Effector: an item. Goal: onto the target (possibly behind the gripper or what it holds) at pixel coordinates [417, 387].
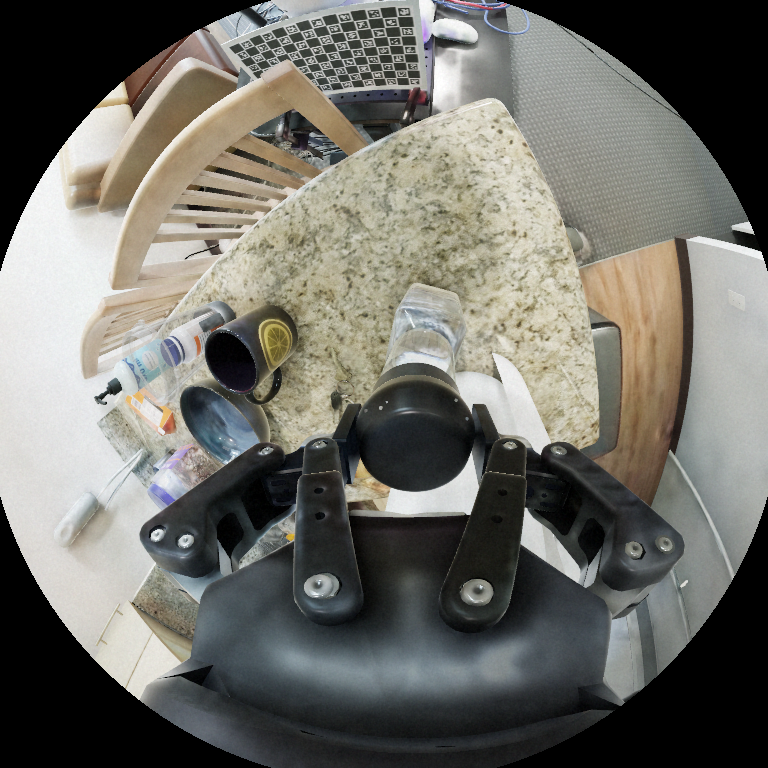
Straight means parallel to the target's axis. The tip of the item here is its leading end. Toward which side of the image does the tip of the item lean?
Left
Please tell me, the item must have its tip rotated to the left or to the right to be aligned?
To the right.
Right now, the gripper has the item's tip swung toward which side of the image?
Left
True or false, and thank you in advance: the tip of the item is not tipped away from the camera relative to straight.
False
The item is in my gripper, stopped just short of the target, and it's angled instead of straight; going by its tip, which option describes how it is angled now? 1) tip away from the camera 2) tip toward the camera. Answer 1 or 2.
1
